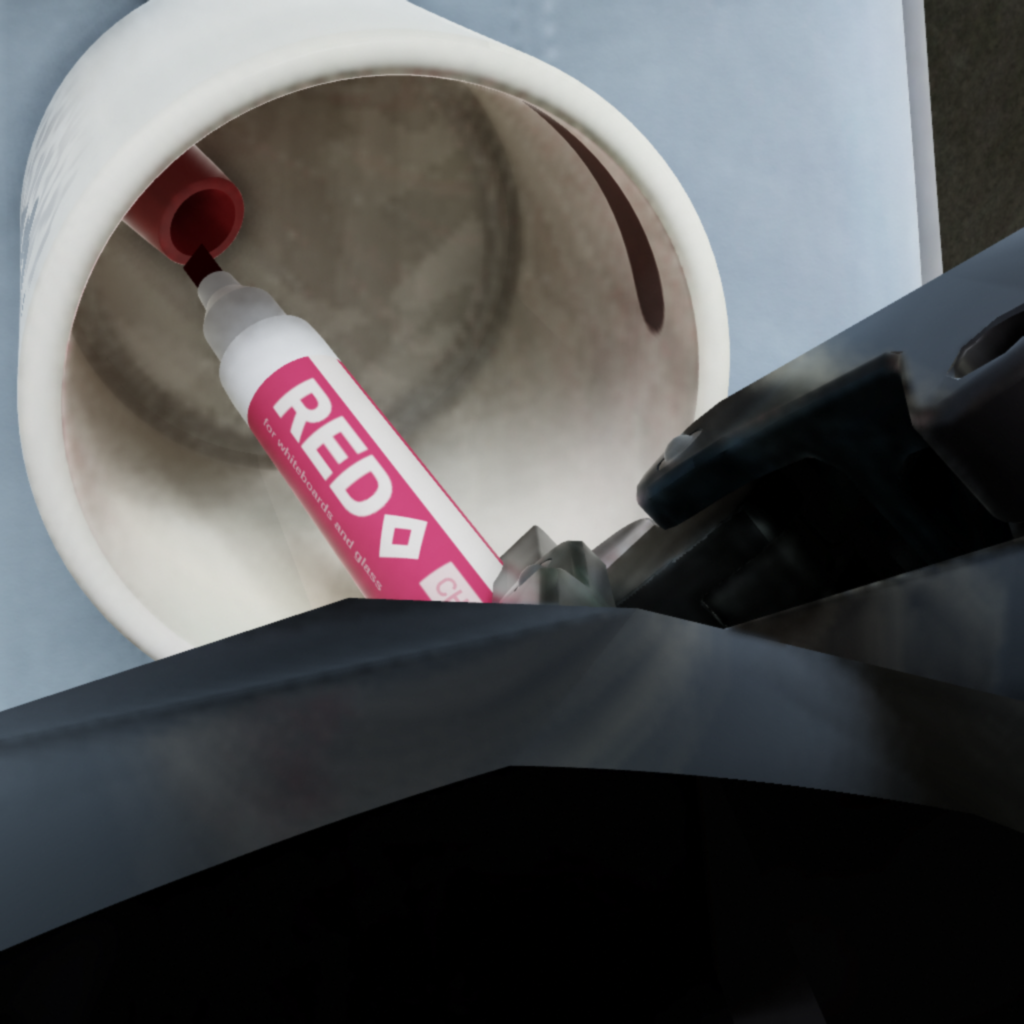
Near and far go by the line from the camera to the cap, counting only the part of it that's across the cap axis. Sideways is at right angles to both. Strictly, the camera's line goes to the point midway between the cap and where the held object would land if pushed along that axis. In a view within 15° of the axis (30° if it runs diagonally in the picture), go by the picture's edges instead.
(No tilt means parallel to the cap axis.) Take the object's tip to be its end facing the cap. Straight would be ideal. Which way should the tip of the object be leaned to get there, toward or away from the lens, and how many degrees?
Toward the lens, 2°
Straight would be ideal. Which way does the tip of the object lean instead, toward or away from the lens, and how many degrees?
Away from the lens, 2°
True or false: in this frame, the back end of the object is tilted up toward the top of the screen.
False
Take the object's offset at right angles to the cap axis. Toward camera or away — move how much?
7 mm away from the camera.
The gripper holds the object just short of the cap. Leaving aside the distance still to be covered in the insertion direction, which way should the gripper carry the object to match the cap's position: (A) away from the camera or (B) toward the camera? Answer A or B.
A
